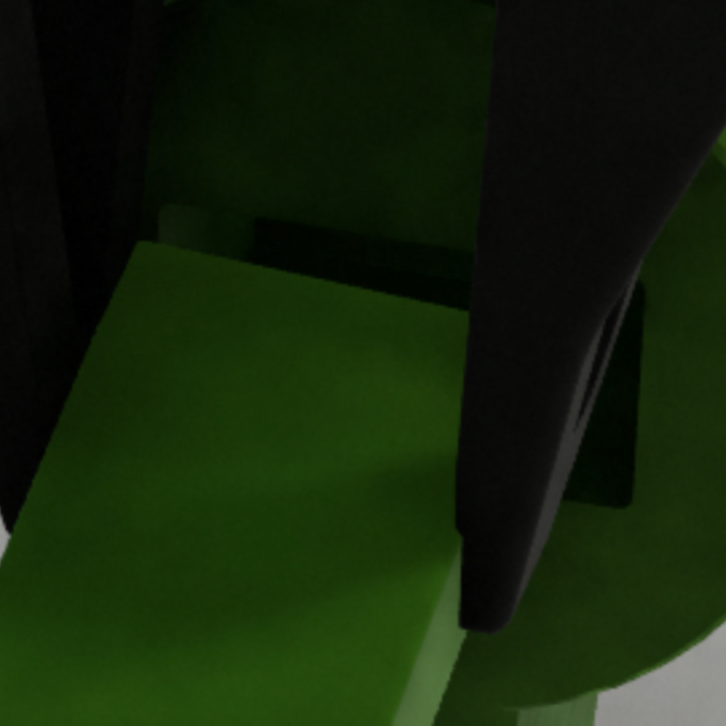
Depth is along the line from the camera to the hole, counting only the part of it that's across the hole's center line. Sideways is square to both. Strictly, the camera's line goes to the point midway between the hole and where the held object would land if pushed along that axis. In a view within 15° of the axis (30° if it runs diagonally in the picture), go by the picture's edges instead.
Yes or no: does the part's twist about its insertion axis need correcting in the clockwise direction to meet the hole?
No
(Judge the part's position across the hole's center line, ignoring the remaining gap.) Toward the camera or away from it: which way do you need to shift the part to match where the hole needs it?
Away
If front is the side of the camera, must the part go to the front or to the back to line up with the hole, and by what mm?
To the back, 3 mm.
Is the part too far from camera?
No
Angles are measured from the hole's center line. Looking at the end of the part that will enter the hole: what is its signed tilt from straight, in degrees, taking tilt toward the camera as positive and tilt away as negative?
5°
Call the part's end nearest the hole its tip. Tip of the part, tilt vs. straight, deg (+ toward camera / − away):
5°
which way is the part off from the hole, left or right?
left
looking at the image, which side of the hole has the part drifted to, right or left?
left
